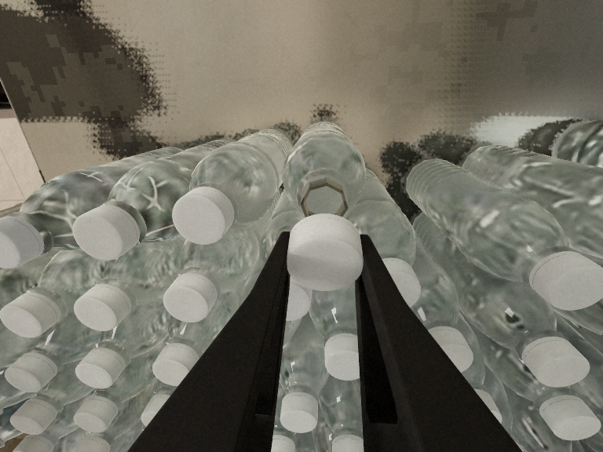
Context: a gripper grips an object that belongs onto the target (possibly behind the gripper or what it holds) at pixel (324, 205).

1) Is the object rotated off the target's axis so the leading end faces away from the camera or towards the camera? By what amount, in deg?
Towards, 14 degrees
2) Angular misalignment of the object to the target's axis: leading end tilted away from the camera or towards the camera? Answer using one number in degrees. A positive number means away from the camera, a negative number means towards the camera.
-14
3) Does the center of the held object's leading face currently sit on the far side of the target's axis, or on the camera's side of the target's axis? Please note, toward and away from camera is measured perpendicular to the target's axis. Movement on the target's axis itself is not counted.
Far side
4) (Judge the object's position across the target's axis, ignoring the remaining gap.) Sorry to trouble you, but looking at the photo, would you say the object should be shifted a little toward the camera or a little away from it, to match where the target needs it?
toward
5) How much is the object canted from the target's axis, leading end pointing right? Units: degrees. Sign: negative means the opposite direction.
0
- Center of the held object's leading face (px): (324,241)
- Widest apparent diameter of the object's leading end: 71 px
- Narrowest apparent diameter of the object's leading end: 53 px
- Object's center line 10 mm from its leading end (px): (324,259)
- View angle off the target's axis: 20 degrees
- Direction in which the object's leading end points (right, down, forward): [0.06, -0.62, 0.78]
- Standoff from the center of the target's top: 27 mm
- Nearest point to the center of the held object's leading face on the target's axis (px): (324,229)
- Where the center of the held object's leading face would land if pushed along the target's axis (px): (324,215)
